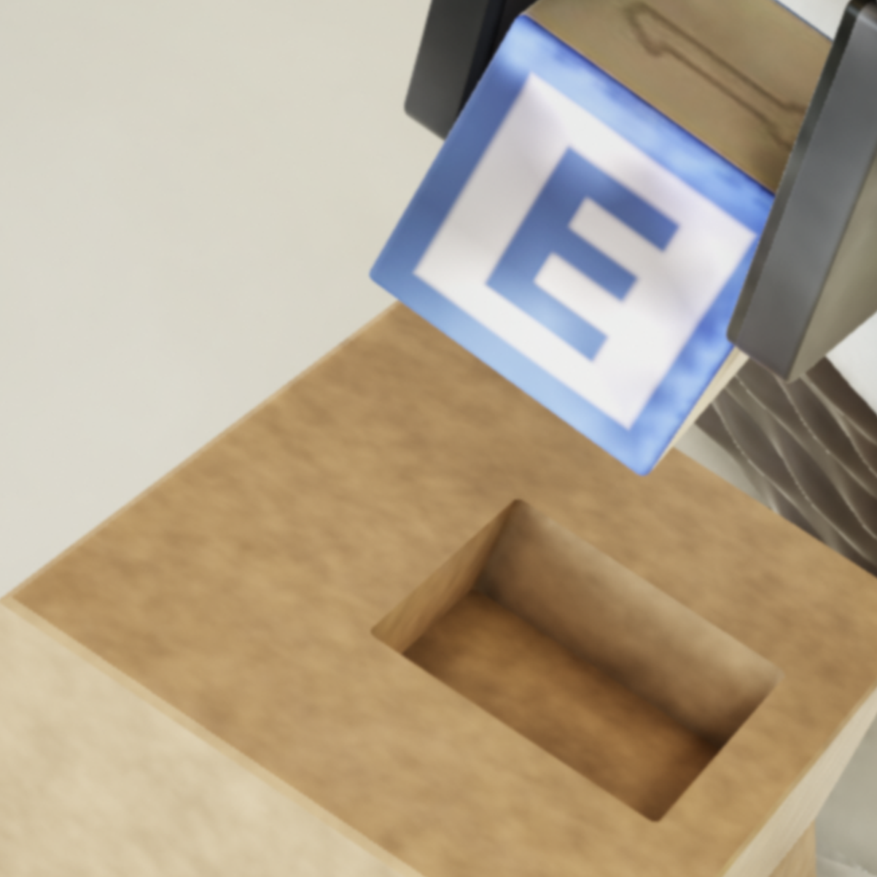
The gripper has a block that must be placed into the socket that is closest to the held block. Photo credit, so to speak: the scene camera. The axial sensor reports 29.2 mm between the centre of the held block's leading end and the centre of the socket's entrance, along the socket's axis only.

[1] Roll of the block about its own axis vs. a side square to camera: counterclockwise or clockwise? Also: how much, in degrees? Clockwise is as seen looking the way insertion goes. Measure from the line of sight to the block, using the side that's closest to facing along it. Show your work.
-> Across its leading end, its midline runs from [434, 214] to [704, 410]
Square to the camera, that would run from [427, 222] to [710, 401]
So it's rolled about 7° clockwise
So: 7° clockwise
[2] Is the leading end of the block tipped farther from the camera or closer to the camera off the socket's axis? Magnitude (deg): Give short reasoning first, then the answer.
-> Leading end at [569, 312]
20 mm back along its center line: [673, 146]
If it were straight, that would be at [656, 132]
The difference has a component of 3.8 px closer to the camera
At about 5.39 px/mm, that's 3.8 / 5.39 = 0.7 mm
Its rear end leans asin(0.7 / 20) = 2° that way, so its leading end points farther from the camera
So: 2° farther
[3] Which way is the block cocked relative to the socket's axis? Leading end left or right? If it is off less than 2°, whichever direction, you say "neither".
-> left
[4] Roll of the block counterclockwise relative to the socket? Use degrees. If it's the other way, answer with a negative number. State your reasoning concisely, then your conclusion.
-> Across its leading end, its midline runs from [434, 214] to [704, 410]
Matched to the socket, that would run from [438, 211] to [701, 414]
So it's rolled about 3° counterclockwise
So: 3
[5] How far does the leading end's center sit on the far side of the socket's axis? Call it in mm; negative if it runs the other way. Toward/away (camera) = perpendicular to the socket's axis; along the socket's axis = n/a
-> 4.8
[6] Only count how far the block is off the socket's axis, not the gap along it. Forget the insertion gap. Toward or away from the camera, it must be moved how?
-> Toward the camera
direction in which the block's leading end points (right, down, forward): [-0.45, 0.68, 0.58]
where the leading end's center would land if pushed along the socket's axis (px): [452, 553]
